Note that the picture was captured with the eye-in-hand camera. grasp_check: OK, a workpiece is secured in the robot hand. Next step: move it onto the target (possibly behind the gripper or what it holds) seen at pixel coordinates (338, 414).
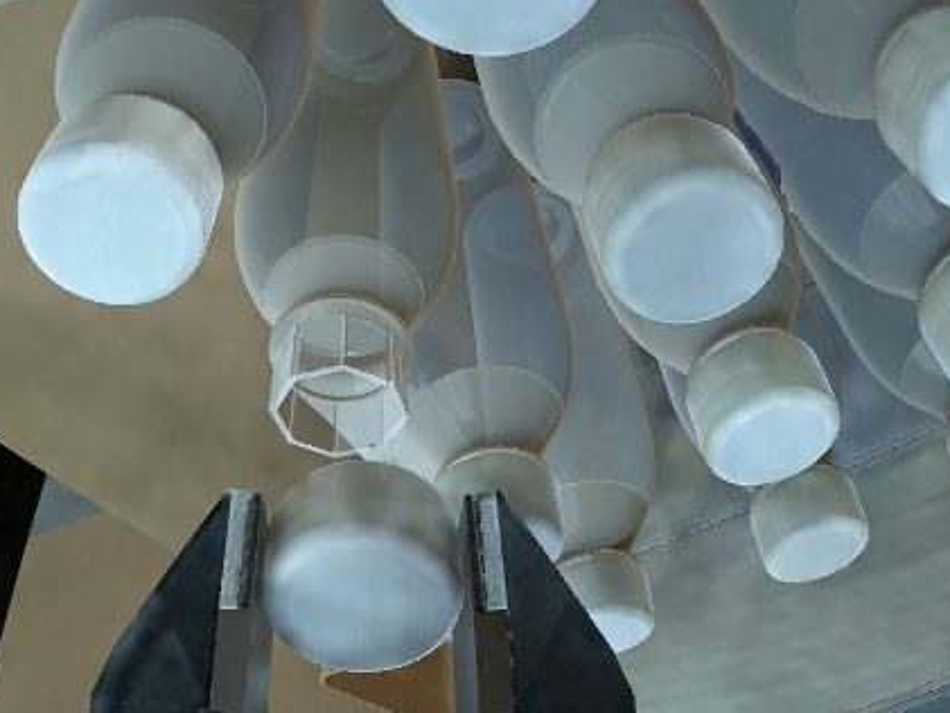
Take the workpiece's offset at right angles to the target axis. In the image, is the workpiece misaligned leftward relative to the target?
No
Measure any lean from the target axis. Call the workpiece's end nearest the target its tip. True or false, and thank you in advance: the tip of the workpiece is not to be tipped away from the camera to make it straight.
True
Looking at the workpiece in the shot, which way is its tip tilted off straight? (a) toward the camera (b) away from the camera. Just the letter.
b
